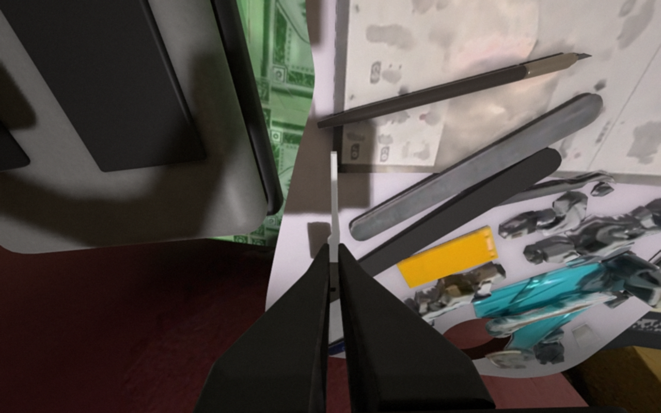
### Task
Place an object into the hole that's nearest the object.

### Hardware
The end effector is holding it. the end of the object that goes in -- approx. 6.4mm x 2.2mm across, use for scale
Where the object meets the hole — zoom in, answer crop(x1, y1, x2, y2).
crop(280, 190, 400, 310)
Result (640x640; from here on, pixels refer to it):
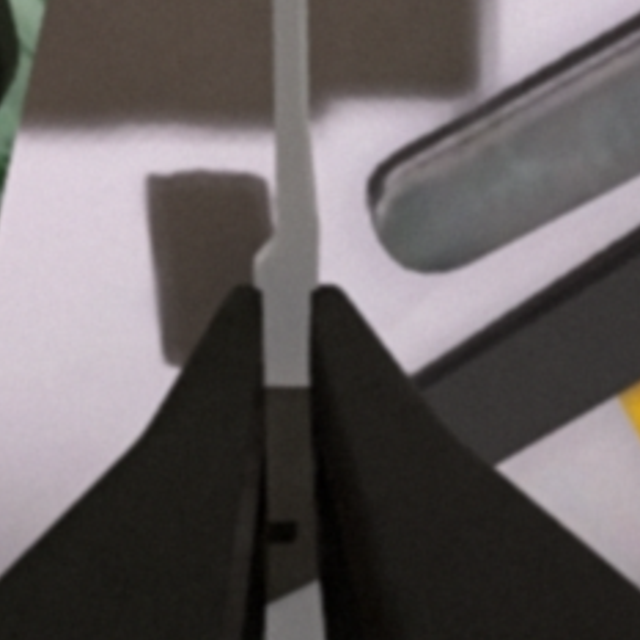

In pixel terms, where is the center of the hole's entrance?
[265, 532]

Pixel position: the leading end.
[286, 379]

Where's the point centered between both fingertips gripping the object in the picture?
[286, 331]

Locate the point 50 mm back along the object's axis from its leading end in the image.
[277, 45]

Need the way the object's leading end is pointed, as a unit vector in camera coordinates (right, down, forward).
[0.03, 0.70, 0.71]

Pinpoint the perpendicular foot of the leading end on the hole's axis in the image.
[255, 382]

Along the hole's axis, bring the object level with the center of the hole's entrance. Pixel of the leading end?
[293, 529]

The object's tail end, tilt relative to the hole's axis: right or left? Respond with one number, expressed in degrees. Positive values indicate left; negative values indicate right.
-0.3

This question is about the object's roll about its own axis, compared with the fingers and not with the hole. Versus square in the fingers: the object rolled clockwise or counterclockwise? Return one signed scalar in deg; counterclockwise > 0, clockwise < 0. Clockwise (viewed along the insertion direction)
-2.2

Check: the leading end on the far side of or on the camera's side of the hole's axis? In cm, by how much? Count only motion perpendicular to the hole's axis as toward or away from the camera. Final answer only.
Far side, 0.01 cm

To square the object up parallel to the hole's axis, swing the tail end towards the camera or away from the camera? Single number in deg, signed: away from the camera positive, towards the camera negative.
19.5

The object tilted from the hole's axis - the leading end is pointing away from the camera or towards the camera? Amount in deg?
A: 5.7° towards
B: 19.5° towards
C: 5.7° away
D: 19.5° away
D

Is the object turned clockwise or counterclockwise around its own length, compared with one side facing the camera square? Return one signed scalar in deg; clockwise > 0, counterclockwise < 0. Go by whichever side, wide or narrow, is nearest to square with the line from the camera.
1.8
